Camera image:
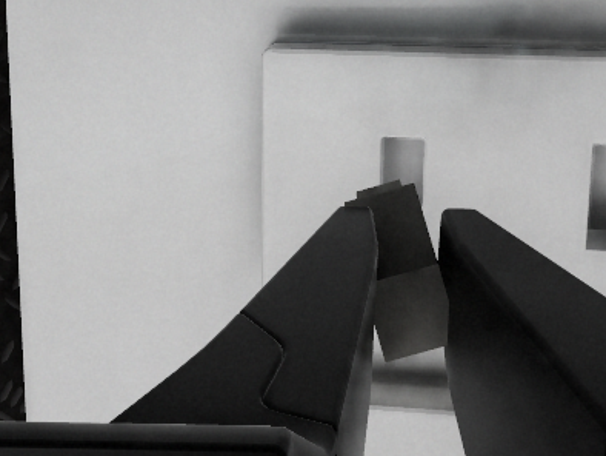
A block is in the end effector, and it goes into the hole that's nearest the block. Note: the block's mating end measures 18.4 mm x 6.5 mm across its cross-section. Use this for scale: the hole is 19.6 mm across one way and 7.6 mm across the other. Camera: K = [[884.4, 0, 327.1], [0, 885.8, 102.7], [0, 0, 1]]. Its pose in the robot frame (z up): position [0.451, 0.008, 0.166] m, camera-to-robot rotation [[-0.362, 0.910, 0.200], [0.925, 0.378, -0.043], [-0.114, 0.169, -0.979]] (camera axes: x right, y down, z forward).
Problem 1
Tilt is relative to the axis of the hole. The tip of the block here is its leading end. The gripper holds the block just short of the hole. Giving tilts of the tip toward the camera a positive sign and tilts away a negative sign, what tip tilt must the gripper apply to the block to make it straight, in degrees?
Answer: +2°
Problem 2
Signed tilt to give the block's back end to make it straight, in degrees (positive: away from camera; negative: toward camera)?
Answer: +2°
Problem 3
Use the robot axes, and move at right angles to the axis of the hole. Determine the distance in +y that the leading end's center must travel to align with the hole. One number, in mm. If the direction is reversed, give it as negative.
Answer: -0.1
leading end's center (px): (395, 245)
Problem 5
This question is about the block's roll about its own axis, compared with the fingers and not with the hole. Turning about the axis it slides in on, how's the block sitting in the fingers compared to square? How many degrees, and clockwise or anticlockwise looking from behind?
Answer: 17 degrees anticlockwise
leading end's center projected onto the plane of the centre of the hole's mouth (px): (401, 192)
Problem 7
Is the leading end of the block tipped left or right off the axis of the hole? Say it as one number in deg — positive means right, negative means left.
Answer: -6
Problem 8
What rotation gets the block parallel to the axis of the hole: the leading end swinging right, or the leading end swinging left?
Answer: right
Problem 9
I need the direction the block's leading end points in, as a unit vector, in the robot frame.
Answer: [0.07, -0.09, -0.99]
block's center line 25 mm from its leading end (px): (410, 310)
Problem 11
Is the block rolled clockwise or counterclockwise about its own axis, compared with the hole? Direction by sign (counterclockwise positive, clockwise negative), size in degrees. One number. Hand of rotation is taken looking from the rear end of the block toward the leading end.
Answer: 17
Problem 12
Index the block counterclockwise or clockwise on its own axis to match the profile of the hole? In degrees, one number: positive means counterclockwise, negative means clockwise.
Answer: -17
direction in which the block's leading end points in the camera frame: [0.00, -0.14, 0.99]
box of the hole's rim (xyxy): [378, 136, 425, 246]
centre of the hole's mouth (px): (401, 191)
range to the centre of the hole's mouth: 15.6 cm
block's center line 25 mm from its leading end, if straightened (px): (386, 316)
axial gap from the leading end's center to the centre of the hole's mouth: 28.5 mm
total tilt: 7°
